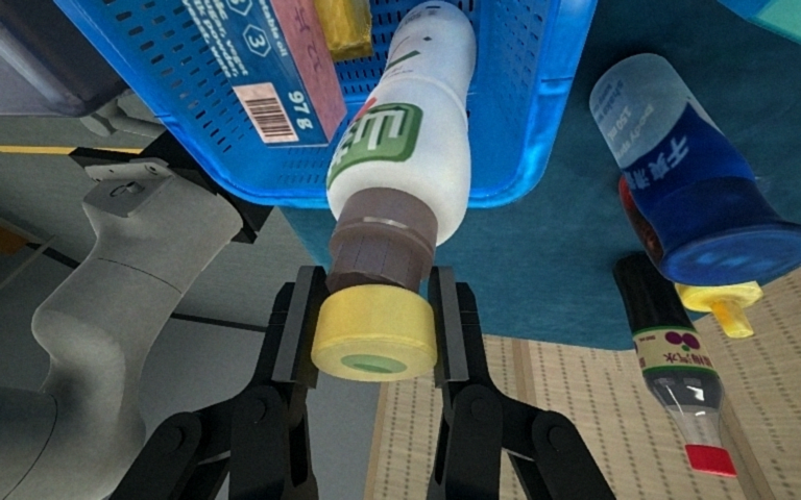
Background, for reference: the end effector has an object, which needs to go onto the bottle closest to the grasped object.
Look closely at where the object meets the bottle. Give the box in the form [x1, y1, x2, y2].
[270, 200, 490, 420]
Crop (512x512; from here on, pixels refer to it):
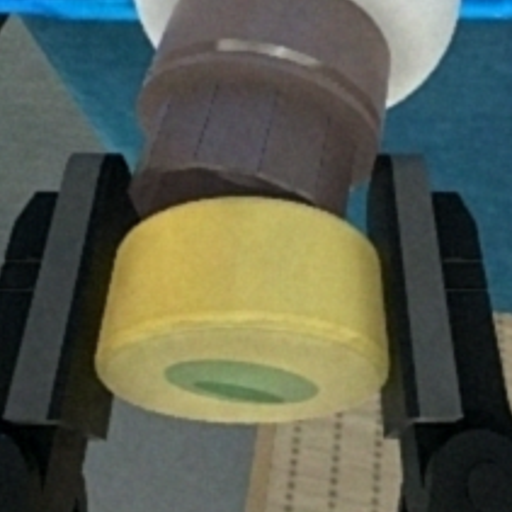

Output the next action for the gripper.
Swing the object's rear end 9.0° left and 7.9° to the far side, pivoting on its leading end. Shift the object 3.8 mm left and 2.9 mm to the near side. Then push it straight on.

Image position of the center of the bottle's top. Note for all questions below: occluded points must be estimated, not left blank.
(235, 220)

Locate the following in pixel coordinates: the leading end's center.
(249, 264)

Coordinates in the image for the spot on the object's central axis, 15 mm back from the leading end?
(244, 362)

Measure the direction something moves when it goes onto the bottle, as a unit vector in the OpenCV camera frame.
[0.17, -0.81, 0.56]

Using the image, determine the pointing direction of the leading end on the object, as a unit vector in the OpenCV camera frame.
[-0.01, -0.76, 0.65]

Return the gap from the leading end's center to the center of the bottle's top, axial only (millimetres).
5.4 mm

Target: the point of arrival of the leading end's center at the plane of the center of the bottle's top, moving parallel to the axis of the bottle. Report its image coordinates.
(257, 233)

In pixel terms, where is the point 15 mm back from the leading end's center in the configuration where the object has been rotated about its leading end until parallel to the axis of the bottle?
(226, 364)
